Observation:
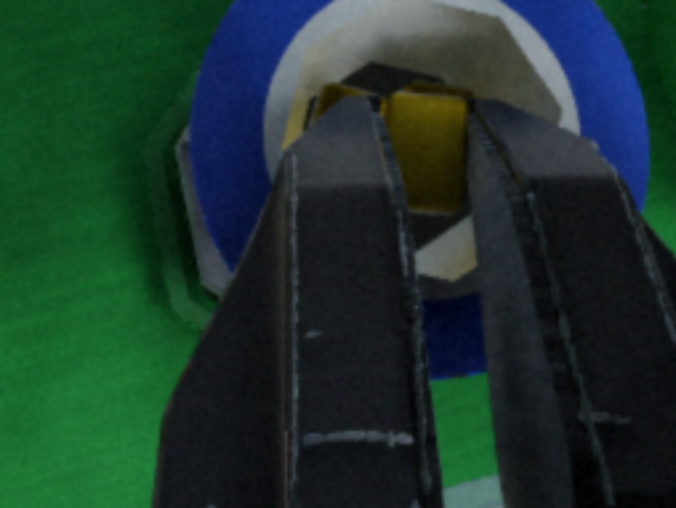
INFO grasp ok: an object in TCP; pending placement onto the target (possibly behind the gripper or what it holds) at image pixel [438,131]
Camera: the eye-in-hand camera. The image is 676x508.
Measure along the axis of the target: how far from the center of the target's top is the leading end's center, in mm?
Unclear when looking along the axis: probably 0 to 11 mm. A look from the side would settle it.
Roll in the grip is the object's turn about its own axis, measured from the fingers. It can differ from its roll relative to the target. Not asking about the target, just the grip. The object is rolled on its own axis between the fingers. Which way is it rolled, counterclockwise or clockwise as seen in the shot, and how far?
Clockwise, 6°
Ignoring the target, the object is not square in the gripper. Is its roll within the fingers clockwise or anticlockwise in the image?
Clockwise
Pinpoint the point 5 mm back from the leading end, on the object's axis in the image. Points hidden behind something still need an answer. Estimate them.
(423, 153)
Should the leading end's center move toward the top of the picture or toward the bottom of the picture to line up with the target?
up
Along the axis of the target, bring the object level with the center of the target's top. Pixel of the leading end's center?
(405, 166)
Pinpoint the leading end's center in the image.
(419, 157)
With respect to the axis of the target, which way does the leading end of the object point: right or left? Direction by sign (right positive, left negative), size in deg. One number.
6
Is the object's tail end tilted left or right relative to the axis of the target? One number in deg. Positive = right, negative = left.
-6
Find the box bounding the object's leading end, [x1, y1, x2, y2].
[376, 100, 462, 216]
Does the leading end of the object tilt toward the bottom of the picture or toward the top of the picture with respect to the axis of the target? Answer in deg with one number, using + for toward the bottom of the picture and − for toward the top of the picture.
-2
